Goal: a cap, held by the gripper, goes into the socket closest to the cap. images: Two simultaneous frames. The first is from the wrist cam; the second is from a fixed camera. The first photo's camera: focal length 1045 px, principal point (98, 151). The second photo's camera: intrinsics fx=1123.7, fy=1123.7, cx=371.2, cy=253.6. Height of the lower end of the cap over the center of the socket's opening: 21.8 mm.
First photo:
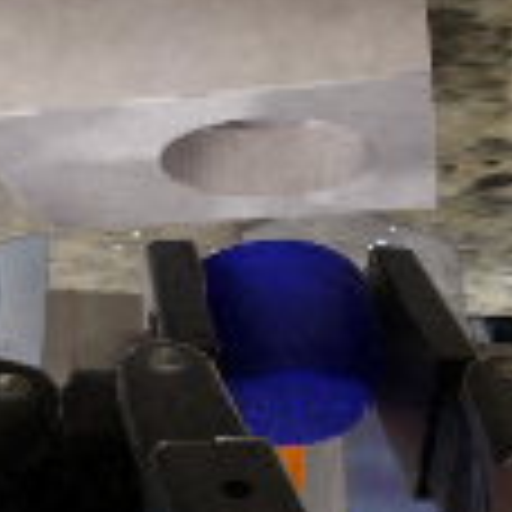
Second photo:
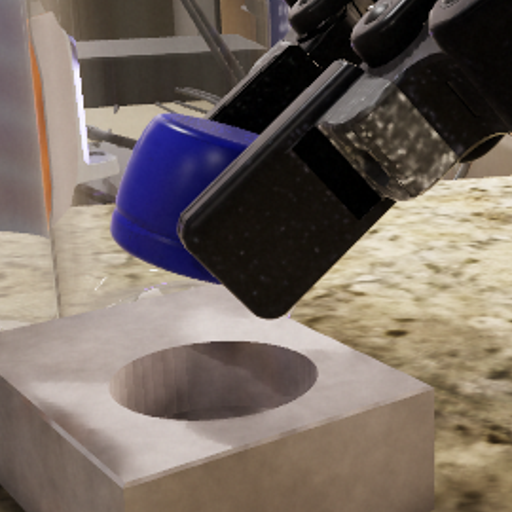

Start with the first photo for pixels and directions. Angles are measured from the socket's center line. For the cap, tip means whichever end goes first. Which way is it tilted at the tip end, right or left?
left
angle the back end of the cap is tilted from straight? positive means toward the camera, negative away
+18.1°
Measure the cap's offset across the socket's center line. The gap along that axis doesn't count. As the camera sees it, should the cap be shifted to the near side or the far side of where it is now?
the near side
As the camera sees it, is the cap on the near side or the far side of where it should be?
the far side
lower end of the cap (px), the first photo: (270, 288)
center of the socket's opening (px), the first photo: (266, 161)
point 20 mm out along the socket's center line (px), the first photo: (269, 274)
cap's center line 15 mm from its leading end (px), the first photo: (278, 370)
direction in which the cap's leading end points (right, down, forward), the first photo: [0.02, -0.76, 0.65]
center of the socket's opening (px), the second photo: (214, 377)
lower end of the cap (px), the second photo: (196, 260)
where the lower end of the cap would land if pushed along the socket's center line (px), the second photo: (204, 379)
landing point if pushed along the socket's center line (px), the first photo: (267, 165)
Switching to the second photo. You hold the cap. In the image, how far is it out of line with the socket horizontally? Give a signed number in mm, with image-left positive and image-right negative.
+1.7 mm
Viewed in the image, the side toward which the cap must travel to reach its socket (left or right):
Right
